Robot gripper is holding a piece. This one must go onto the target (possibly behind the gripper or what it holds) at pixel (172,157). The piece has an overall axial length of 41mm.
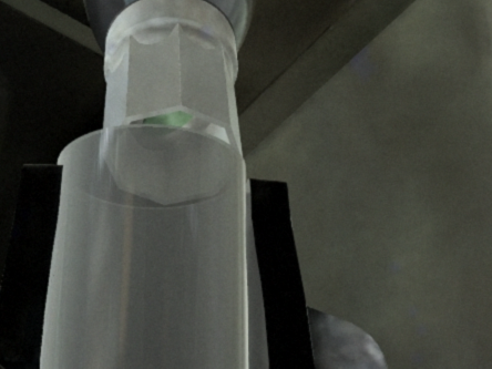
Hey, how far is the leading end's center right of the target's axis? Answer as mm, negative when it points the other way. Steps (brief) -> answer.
Leading end at (151, 171), target at (172, 157)
Gap along the axis ≈ 12.7 mm
Pushed straight on, it lands at (152, 125)
Its miss has a component of 19.8 px left
Scale that way ≈ 4.82 px/mm
Offset = 19.8 / 4.82 = 4.1 mm
So: -4.1

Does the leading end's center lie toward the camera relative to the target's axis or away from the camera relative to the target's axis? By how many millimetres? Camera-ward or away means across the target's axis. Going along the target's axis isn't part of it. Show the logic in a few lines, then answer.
Leading end at (151, 171), target at (172, 157)
Gap along the axis ≈ 12.7 mm
Pushed straight on, it lands at (152, 125)
Its miss has a component of 32.9 px toward the camera
Scale that way ≈ 3.44 px/mm
Offset = 32.9 / 3.44 = 9.6 mm
So: 9.6 mm toward

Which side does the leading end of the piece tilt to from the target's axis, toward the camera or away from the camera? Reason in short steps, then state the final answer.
If it were straight, the piece would be seen about 47° from end-on
It's seen about 64° from end-on
Its back end leans 64 - 47 = 17° away from the camera, so its leading end points toward the camera
So: Toward
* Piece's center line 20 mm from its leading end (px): (148, 274)
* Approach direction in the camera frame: [-0.01, -0.61, 0.79]
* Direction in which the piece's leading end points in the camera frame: [0.02, -0.81, 0.58]
